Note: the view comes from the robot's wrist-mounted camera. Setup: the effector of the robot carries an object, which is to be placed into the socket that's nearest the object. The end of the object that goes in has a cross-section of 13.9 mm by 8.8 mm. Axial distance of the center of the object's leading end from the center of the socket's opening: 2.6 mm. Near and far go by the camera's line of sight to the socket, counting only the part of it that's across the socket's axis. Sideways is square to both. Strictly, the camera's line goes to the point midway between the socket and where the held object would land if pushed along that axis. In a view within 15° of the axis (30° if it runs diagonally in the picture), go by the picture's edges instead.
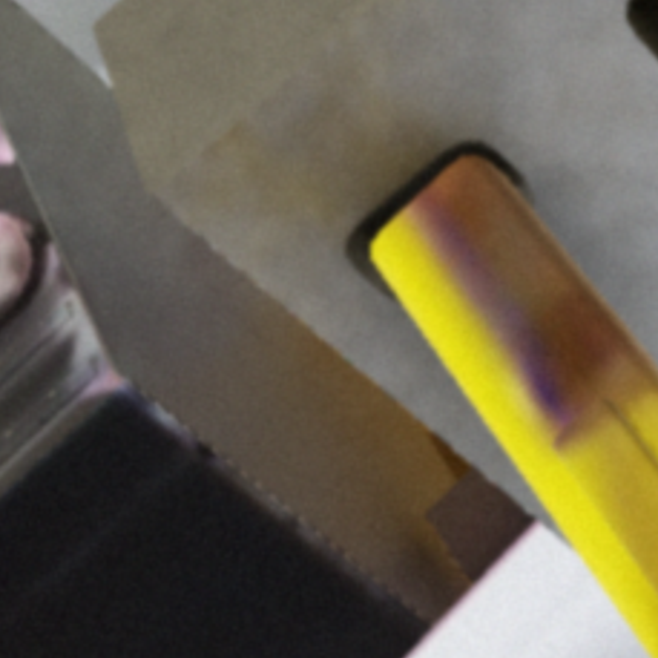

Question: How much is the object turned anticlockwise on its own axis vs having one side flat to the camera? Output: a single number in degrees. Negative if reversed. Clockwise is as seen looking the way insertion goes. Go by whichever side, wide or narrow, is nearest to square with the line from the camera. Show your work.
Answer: Across its leading end, its midline runs from (382, 259) to (484, 161)
Square to the camera, that would run from (376, 253) to (490, 167)
So it's rolled about 9° anticlockwise
Answer: +9

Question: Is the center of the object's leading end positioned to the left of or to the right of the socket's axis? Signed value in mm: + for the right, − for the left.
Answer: 0.0

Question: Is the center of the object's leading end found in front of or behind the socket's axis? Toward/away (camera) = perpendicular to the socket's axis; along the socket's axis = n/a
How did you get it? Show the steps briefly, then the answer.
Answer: Leading end at (433, 210), socket at (440, 224)
Gap along the axis ≈ 2.6 mm
Pushed straight in, it lands at (425, 195)
Its miss has a component of 33.0 px toward the viewer
Scale that way ≈ 8.76 px/mm
Offset = 33.0 / 8.76 = 3.8 mm
Answer: in front

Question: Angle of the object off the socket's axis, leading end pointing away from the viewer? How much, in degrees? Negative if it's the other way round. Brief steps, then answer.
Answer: If it were straight, the object would be seen about 37° from end-on
It's seen about 43° from end-on
Its rear end leans 43 - 37 = 6° away from the viewer, so its leading end points toward the viewer
Answer: -6

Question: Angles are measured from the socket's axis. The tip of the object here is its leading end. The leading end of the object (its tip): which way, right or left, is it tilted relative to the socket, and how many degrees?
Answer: Left, 7°

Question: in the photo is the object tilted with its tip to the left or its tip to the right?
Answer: left
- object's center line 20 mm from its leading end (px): (530, 338)
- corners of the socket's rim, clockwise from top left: (329, 247), (471, 126), (550, 202), (410, 318)
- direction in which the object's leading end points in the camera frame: [-0.41, -0.53, 0.74]
